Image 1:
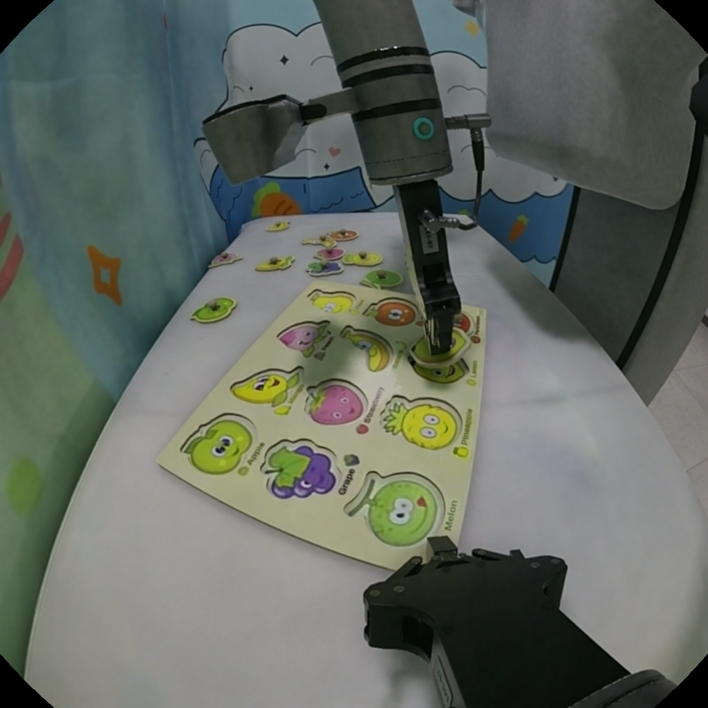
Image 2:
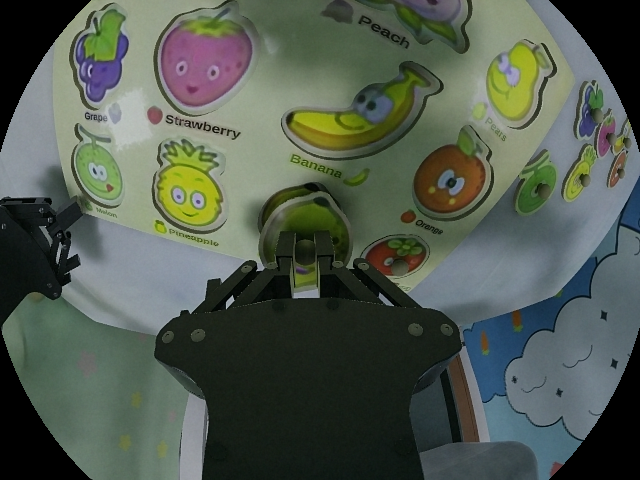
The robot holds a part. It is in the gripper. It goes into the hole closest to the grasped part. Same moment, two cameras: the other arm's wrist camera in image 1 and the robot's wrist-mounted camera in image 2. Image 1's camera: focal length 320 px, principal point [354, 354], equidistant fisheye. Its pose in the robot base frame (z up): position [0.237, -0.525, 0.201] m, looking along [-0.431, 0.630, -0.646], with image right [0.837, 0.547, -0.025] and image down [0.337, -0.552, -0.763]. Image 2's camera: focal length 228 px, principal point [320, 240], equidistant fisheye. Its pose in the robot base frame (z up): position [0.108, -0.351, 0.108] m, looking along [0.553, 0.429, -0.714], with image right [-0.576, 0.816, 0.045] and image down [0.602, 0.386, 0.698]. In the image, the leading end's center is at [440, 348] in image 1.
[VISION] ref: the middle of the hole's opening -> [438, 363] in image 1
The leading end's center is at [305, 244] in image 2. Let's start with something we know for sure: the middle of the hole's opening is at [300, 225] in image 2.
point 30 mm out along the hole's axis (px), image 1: [443, 337]
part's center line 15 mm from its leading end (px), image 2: [305, 255]
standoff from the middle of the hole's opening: 16.3 mm
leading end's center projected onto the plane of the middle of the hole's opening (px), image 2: [305, 224]
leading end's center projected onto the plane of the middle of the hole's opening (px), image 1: [437, 361]
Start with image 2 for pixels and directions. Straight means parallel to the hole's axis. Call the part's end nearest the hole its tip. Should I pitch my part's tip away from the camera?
No.
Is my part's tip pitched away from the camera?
Yes.
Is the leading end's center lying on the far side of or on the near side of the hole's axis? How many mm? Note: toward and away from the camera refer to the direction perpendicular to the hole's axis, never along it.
near side, 0.7 mm
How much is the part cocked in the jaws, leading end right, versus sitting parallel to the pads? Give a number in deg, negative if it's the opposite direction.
0.1
